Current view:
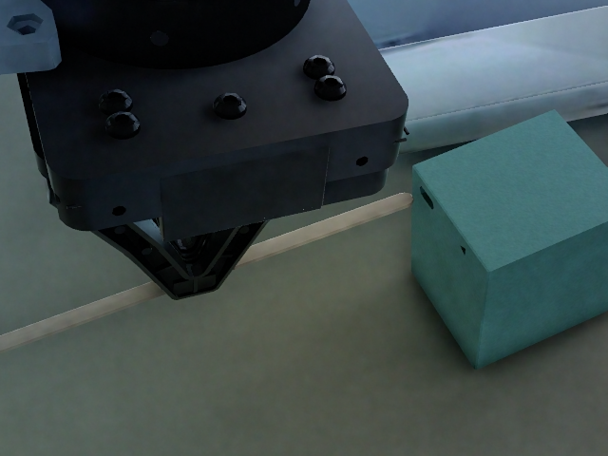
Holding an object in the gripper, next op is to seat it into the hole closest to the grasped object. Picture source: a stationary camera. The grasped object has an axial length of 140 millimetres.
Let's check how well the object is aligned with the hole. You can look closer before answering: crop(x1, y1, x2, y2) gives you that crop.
crop(320, 160, 460, 300)
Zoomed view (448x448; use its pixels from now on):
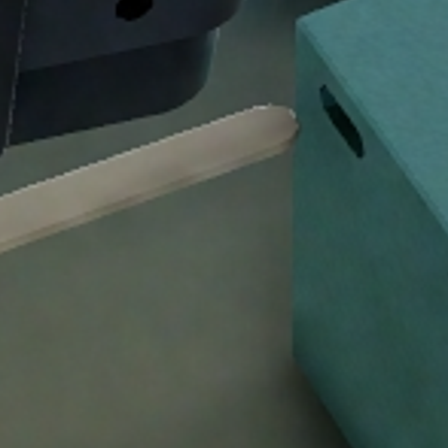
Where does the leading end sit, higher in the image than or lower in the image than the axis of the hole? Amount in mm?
1.7 mm higher
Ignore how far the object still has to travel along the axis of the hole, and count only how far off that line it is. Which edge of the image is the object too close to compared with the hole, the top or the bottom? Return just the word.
top
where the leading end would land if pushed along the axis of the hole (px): [314, 112]
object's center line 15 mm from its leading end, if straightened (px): [152, 177]
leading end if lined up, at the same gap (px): [325, 128]
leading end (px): [297, 119]
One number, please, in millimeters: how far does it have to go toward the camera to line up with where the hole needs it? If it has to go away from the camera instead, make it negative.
+6.4 mm
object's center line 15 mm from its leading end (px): [147, 172]
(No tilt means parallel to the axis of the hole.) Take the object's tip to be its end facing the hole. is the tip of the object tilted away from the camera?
no
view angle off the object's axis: 75.9°
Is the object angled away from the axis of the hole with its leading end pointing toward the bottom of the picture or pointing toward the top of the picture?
down
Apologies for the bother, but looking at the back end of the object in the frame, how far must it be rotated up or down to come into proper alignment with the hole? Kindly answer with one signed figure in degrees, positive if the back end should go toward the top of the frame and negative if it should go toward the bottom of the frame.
-2.3°
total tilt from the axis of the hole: 4.3°
